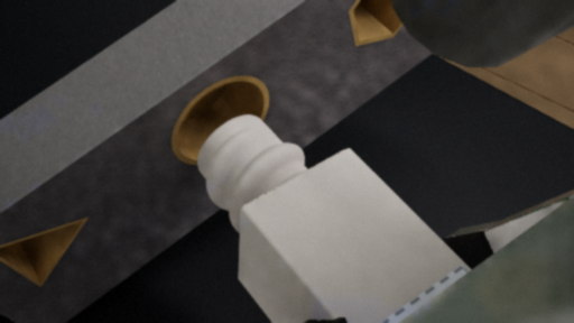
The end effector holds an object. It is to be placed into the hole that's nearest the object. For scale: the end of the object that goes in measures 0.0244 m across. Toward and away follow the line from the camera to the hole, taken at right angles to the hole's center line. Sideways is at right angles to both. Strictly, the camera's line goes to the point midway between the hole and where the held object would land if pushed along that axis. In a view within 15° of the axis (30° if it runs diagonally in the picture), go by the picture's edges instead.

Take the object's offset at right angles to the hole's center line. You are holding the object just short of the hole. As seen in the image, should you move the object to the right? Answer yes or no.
Yes
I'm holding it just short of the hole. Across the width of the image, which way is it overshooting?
To the left.
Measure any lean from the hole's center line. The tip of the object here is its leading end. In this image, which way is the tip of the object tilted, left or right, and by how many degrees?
Left, 2 degrees
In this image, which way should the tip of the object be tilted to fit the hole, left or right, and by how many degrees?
Right, 2 degrees
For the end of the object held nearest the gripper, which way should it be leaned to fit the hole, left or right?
left
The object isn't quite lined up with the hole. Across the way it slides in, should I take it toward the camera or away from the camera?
away
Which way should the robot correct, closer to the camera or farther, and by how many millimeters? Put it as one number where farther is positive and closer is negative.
+3 mm
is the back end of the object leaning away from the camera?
yes
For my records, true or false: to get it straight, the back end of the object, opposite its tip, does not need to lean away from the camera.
True
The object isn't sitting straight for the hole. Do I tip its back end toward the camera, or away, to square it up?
Toward
